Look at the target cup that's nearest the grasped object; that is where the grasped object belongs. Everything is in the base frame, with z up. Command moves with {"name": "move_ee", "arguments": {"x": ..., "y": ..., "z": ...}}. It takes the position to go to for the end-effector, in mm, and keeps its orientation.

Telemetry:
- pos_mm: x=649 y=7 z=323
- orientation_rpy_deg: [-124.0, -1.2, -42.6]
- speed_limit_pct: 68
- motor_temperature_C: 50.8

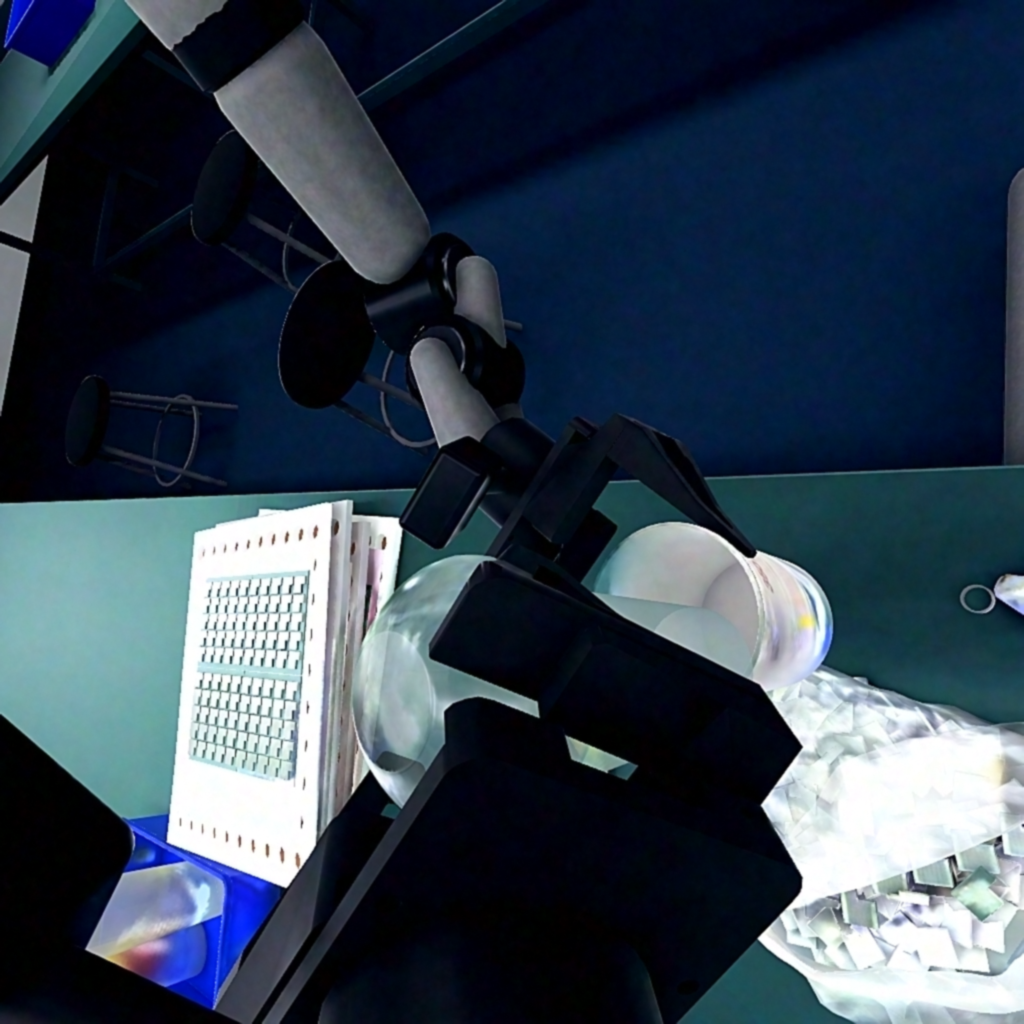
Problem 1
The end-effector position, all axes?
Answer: x=649 y=7 z=323
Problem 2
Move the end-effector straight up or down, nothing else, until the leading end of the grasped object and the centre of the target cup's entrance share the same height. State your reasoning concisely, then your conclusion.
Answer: Now at x=649 y=7 z=323
Move by x=0 y=0 z=-4
x: 649 + 0 = 649
y: 7 + 0 = 7
z: 323 - 4 = 319
So: {"name": "move_ee", "arguments": {"x": 649, "y": 7, "z": 319}}
